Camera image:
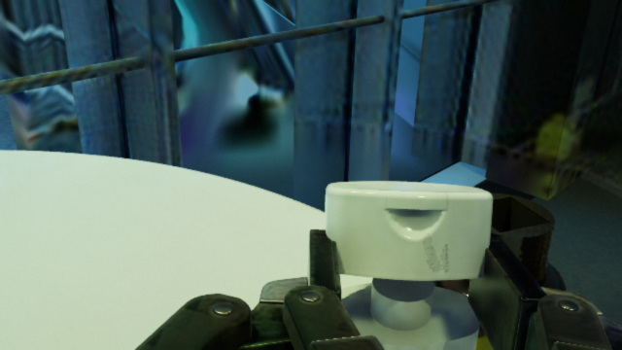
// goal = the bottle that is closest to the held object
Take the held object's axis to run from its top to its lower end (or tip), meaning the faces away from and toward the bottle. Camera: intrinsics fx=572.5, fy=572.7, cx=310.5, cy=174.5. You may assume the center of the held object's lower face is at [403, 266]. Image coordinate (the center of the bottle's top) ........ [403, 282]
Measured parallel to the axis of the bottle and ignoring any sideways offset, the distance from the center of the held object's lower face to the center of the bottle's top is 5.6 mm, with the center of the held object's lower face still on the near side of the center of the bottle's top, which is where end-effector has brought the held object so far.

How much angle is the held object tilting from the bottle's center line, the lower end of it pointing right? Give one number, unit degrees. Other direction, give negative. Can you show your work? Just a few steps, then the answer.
Lower end at [403, 266]
20 mm back along its center line: [407, 198]
If it were straight, that would be at [409, 205]
The difference has a component of 3.1 px left
At about 3.62 px/mm, that's 3.1 / 3.62 = 0.9 mm
Its top leans asin(0.9 / 20) = 3° that way, so its lower end points right
Answer: 3
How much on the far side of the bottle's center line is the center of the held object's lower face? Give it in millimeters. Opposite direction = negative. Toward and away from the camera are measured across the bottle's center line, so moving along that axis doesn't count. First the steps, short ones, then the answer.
Lower end at [403, 266], bottle at [403, 282]
Gap along the axis ≈ 5.6 mm
Pushed straight on, it lands at [402, 283]
Its miss has a component of 0.6 px closer to the camera
Scale that way ≈ 1.96 px/mm
Offset = 0.6 / 1.96 = 0.3 mm
Answer: -0.3
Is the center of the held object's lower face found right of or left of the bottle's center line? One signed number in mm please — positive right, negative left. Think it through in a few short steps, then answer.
Lower end at [403, 266], bottle at [403, 282]
Gap along the axis ≈ 5.6 mm
Pushed straight on, it lands at [402, 283]
Its miss has a component of 0.6 px left
Scale that way ≈ 3.46 px/mm
Offset = 0.6 / 3.46 = 0.2 mm
Answer: -0.2
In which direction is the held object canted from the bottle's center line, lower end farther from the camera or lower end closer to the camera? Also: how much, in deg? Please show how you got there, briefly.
If it were straight, the held object would be seen about 57° from end-on
It's seen about 76° from end-on
Its top leans 76 - 57 = 19° farther from the camera, so its lower end points closer to the camera
Answer: closer, 19 degrees
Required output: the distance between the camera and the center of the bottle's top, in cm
17.3 cm
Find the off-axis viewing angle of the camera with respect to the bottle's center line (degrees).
55 degrees
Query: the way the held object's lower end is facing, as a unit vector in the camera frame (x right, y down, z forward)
[-0.03, 1.00, 0.09]
